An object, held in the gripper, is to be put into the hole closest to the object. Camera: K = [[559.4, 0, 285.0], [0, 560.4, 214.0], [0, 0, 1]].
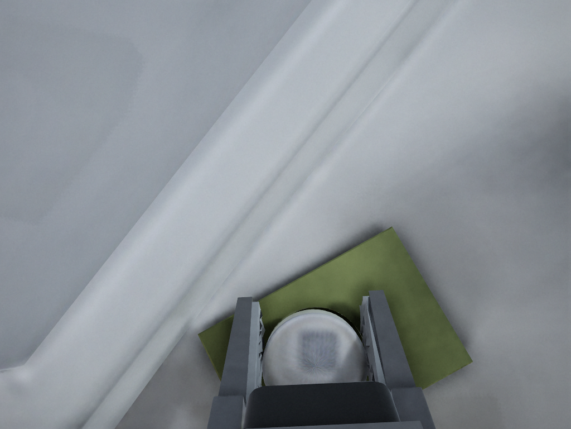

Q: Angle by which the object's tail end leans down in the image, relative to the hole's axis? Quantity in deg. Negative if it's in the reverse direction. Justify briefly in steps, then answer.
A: Leading end at (313, 359)
10 mm back along its center line: (314, 364)
If it were straight, that would be at (312, 361)
The difference has a component of 3.0 px down in the image
At about 3.57 px/mm, that's 3.0 / 3.57 = 0.8 mm
Its tail end leans asin(0.8 / 10) = 5° that way, so its leading end points up in the image
So: 5
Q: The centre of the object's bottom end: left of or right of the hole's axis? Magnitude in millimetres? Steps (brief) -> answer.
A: Leading end at (313, 359), hole at (315, 359)
Gap along the axis ≈ 7.1 mm
Pushed straight in, it lands at (315, 358)
Its miss has a component of 0.5 px left
Scale that way ≈ 3.13 px/mm
Offset = 0.5 / 3.13 = 0.2 mm
So: left, 0.2 mm
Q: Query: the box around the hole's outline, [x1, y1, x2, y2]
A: [264, 306, 367, 412]
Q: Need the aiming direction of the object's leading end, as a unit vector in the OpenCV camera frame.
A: [0.03, 0.11, 0.99]
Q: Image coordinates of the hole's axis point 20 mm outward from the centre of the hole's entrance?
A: (312, 363)
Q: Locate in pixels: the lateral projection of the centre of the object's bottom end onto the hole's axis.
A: (314, 360)
